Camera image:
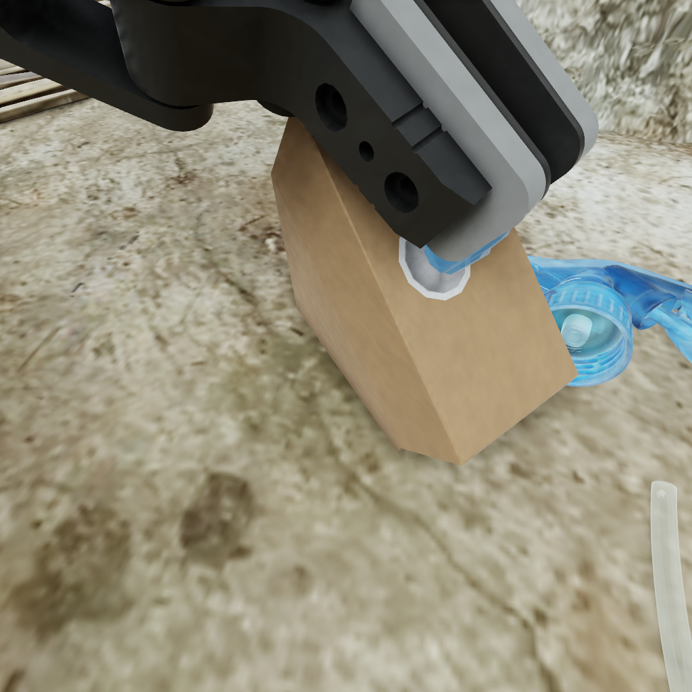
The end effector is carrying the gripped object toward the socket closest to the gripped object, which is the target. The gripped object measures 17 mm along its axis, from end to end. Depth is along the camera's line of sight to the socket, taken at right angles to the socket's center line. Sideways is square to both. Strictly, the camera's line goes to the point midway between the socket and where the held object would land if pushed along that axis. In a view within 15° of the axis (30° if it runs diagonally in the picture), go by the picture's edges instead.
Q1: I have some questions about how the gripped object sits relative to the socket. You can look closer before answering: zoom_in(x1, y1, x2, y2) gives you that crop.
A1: zoom_in(350, 140, 510, 300)
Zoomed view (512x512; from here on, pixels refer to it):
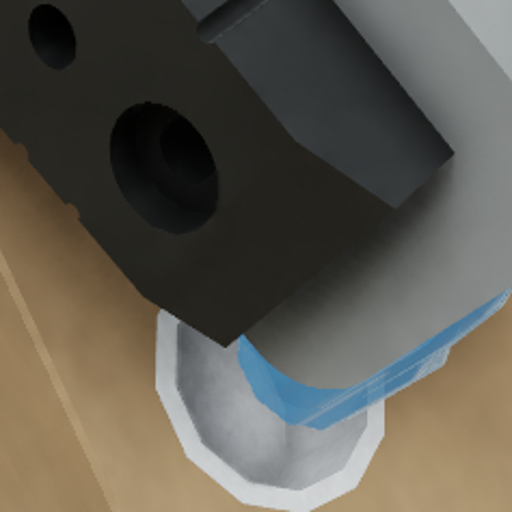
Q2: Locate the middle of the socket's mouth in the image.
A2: (275, 376)
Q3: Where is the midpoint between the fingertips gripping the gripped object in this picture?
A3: (461, 109)
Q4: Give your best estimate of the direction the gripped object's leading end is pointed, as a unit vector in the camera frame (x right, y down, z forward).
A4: [-0.34, 0.17, 0.93]
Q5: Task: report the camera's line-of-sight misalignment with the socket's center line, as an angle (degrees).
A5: 41°
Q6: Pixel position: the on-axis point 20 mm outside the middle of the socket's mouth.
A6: (481, 258)
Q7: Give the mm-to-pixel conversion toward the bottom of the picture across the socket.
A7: 13.5
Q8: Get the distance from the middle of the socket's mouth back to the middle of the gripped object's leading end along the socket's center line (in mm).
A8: 3.3 mm
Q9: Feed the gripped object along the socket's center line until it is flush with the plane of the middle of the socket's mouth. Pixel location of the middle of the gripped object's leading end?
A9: (273, 373)
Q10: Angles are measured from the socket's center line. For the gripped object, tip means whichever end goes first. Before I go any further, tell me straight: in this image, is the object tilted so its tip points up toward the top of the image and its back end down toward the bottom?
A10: No
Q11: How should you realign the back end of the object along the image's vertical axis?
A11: Tilt it down
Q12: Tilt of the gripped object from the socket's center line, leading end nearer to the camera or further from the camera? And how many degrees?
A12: 0°
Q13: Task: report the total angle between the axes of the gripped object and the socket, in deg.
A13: 4°
